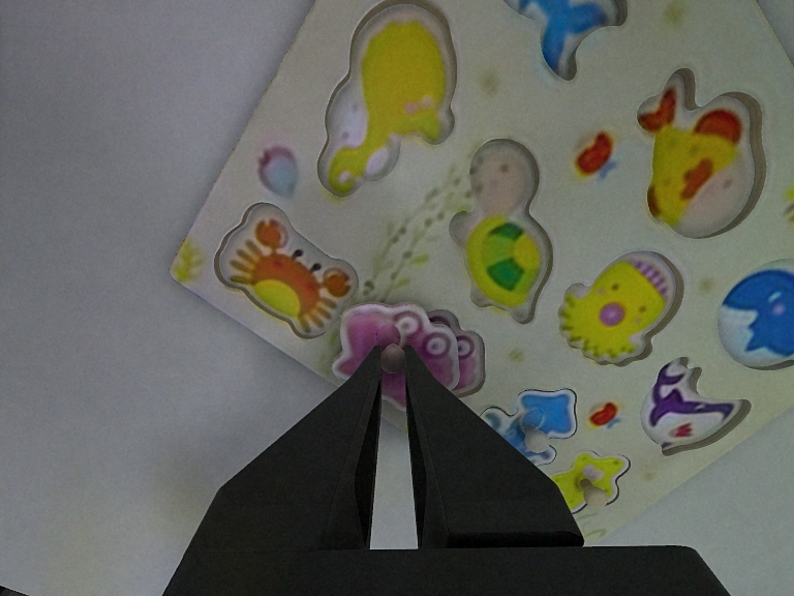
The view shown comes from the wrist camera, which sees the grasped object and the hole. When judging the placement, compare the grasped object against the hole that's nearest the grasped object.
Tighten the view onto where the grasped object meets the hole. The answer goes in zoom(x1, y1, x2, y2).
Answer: zoom(240, 240, 530, 530)
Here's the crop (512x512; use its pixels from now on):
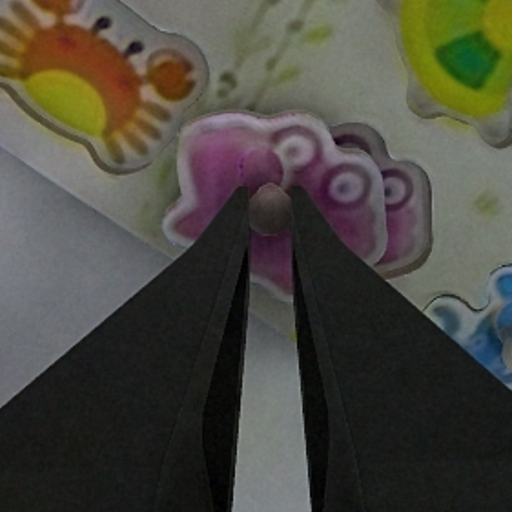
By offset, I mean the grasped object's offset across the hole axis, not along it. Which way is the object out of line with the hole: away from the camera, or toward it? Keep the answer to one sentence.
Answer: It is out of line toward the camera.
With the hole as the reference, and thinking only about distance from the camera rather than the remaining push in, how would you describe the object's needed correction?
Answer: Further from the camera
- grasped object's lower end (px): [277, 200]
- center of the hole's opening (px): [331, 210]
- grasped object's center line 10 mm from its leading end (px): [278, 220]
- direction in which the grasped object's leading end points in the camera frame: [-0.03, -0.29, 0.96]
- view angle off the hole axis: 31.8°
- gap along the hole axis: 3.4 mm
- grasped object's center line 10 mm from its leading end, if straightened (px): [278, 220]
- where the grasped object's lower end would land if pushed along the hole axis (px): [277, 194]
